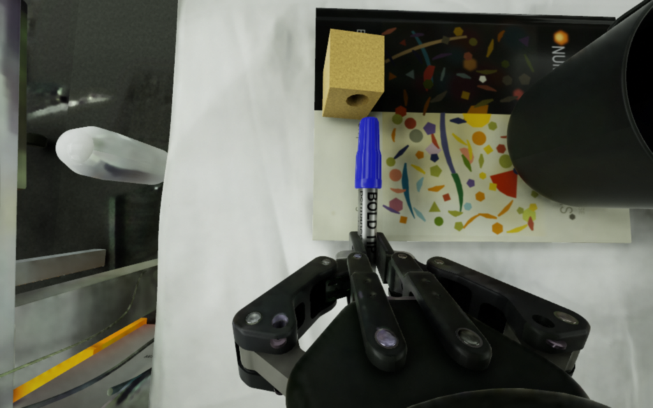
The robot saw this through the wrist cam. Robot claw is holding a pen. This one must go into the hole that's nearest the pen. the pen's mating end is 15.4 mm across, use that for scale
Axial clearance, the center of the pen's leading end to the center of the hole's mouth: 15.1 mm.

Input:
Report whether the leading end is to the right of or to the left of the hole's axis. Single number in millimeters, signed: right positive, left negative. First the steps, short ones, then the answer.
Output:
Leading end at (369, 119), hole at (357, 100)
Gap along the axis ≈ 15.1 mm
Pushed straight in, it lands at (369, 99)
Its miss has a component of 12.1 px right
Scale that way ≈ 1.38 px/mm
Offset = 12.1 / 1.38 = 8.8 mm
So: +8.8
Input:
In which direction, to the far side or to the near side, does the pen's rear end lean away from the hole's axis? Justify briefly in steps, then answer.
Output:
If it were straight, the pen would be seen about 65° from end-on
It's seen about 71° from end-on
Its rear end leans 71 - 65 = 6° to the far side, so its leading end points to the near side
So: Far side
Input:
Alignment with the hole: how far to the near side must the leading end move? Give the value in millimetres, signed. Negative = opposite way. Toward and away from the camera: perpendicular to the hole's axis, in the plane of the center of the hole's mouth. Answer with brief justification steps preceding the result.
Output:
Leading end at (369, 119), hole at (357, 100)
Gap along the axis ≈ 15.1 mm
Pushed straight in, it lands at (369, 99)
Its miss has a component of 0.3 px to the near side
Scale that way ≈ 0.73 px/mm
Offset = 0.3 / 0.73 = 0.4 mm
So: -0.4
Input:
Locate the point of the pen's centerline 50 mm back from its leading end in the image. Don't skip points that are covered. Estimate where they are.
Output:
(367, 188)
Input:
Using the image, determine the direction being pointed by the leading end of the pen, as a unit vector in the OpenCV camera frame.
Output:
[0.01, -1.00, -0.03]
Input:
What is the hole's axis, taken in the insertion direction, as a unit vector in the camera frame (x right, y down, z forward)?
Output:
[0.02, -1.00, 0.06]
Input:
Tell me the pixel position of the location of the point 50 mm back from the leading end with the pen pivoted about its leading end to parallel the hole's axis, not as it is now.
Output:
(368, 187)
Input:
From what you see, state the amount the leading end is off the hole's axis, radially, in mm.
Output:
8.8 mm
